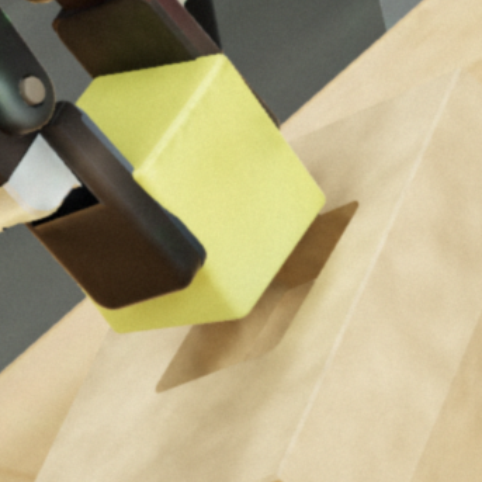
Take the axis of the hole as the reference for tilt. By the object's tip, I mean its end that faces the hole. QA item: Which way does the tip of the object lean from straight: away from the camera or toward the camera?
The tip leans 9° away from the camera.
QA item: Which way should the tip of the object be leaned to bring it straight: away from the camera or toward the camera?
The tip should be leaned 9° toward the camera.
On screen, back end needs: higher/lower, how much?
Lower, 10°
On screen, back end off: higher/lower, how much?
Higher, 10°
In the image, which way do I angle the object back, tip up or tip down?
Tip up
